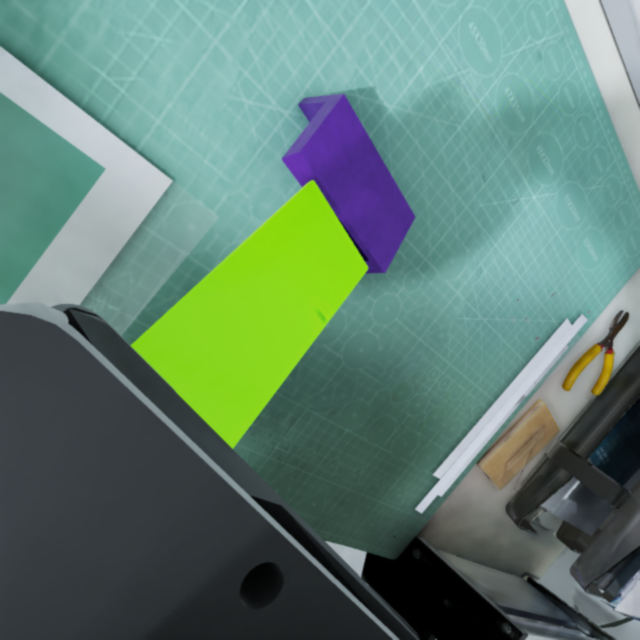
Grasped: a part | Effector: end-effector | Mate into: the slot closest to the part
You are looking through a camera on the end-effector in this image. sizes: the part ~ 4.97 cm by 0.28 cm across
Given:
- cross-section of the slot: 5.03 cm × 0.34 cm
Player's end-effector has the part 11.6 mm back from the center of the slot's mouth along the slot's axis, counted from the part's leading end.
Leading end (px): (340,226)
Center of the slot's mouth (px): (342,227)
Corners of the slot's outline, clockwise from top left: (312,189), (317,188), (369,260), (364,261)
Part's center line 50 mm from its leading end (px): (280,293)
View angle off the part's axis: 45°
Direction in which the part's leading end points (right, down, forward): [0.51, -0.66, 0.55]
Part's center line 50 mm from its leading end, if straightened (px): (287,310)
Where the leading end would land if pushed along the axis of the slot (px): (351,209)
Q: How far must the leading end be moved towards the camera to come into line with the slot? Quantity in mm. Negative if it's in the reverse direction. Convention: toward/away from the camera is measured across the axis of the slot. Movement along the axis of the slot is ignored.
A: -16.3
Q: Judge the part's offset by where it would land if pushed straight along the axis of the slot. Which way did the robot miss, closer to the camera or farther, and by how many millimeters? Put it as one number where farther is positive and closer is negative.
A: -16.3 mm
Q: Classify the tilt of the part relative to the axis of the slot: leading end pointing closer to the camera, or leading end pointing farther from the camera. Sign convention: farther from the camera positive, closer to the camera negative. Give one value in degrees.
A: 10
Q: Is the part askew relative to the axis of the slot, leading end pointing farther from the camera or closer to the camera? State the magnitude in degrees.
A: Farther, 10°
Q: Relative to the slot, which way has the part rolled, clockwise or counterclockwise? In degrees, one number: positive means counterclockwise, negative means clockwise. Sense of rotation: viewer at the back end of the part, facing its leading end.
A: 6
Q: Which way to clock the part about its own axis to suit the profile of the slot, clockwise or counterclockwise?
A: Clockwise
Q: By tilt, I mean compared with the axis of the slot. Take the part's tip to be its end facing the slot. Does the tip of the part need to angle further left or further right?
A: Further left
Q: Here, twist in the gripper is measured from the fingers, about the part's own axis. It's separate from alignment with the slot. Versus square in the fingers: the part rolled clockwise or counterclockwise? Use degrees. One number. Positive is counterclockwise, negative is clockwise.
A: -1
